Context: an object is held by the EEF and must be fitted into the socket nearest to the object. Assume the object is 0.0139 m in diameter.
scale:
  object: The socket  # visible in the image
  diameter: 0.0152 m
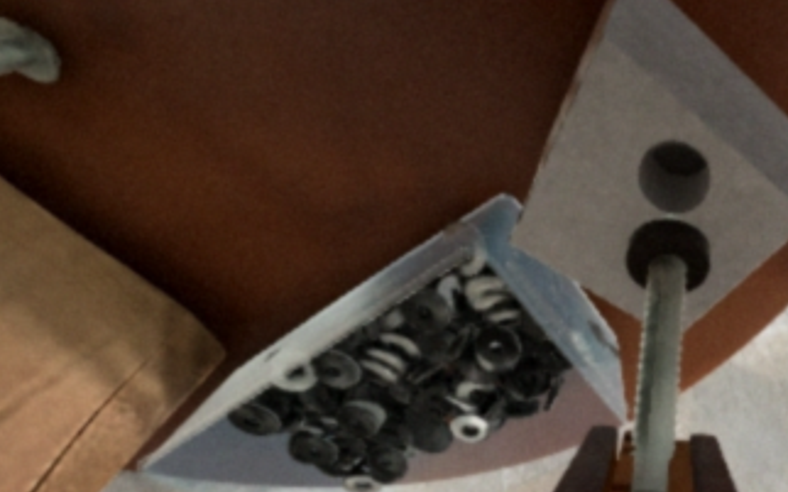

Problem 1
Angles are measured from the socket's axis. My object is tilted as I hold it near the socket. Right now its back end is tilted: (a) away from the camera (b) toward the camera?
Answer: a
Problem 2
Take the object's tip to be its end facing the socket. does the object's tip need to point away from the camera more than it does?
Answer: yes
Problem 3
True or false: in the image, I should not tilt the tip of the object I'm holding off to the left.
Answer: True
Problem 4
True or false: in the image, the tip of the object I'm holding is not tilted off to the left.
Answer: False
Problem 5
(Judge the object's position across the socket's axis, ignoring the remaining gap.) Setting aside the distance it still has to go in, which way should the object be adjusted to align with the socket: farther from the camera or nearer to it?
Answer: Farther
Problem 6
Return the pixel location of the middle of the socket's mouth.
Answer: [673, 179]
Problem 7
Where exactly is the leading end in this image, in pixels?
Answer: [670, 234]
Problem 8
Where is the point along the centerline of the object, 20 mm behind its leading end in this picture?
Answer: [662, 336]
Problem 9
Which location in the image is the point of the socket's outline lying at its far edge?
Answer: [667, 212]
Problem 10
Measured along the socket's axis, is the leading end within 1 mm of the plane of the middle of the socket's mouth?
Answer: no
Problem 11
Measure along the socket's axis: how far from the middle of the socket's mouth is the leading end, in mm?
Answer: 27.4 mm
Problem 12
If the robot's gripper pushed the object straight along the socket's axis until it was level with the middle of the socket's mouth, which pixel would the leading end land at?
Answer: [689, 141]
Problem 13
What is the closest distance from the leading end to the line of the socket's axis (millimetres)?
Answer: 8.2
